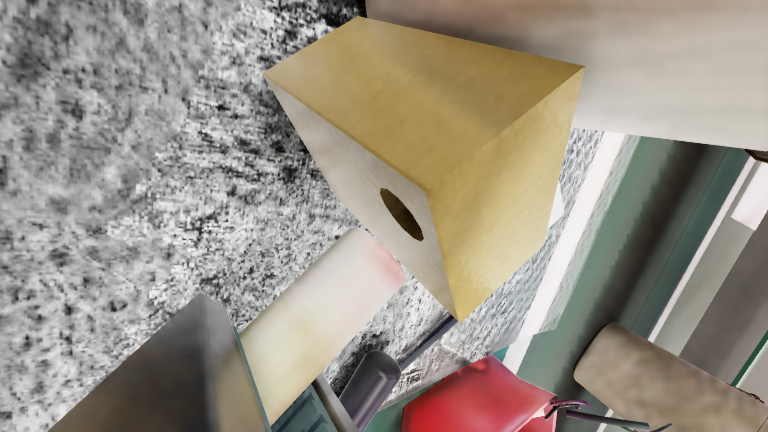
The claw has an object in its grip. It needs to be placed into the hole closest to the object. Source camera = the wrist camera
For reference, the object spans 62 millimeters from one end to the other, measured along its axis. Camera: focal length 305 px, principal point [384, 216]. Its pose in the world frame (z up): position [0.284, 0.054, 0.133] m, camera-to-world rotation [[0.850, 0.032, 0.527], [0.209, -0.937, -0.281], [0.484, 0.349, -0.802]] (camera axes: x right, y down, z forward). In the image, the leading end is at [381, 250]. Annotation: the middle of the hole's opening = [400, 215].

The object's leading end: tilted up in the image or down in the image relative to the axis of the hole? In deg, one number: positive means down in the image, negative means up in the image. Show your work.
Leading end at [381, 250]
20 mm back along its center line: [289, 344]
If it were straight, that would be at [280, 332]
The difference has a component of 14.4 px down in the image
At about 6.62 px/mm, that's 14.4 / 6.62 = 2.2 mm
Its tail end leans asin(2.2 / 20) = 6° that way, so its leading end points up in the image
=> -6
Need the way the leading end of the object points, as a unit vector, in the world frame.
[0.69, 0.72, -0.08]
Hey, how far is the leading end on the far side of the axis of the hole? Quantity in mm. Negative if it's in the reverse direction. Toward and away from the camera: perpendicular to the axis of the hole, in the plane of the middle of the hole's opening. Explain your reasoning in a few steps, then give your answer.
Leading end at [381, 250], hole at [400, 215]
Gap along the axis ≈ 10.4 mm
Pushed straight in, it lands at [428, 213]
Its miss has a component of 21.8 px towards the camera
Scale that way ≈ 1.41 px/mm
Offset = 21.8 / 1.41 = 15.5 mm
=> -15.5
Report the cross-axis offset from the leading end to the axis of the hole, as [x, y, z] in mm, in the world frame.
[4.8, -5.3, -14.0]
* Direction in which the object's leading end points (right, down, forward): [0.70, -0.68, 0.23]
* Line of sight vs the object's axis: 82°
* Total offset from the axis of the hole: 15.7 mm
